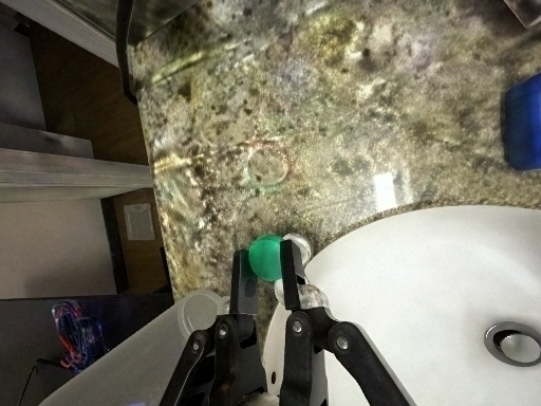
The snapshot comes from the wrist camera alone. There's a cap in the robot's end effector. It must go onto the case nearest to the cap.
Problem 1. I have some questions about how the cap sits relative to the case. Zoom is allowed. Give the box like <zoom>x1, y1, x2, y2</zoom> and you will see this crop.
<zoom>220, 200, 330, 310</zoom>
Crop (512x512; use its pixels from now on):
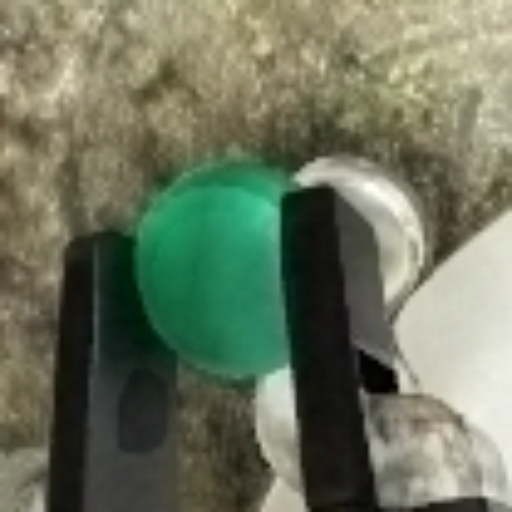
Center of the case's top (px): x=340, y=250
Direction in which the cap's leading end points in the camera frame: [0.31, -0.10, 0.95]
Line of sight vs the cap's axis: 28°
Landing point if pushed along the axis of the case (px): x=283, y=216
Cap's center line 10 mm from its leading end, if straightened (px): x=221, y=283

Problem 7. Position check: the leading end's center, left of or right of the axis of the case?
Left

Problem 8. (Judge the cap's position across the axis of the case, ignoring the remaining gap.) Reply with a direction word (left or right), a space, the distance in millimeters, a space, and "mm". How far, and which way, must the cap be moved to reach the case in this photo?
right 10.5 mm

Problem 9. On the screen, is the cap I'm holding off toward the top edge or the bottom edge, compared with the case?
top

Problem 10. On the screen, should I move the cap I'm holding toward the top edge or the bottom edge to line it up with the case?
bottom
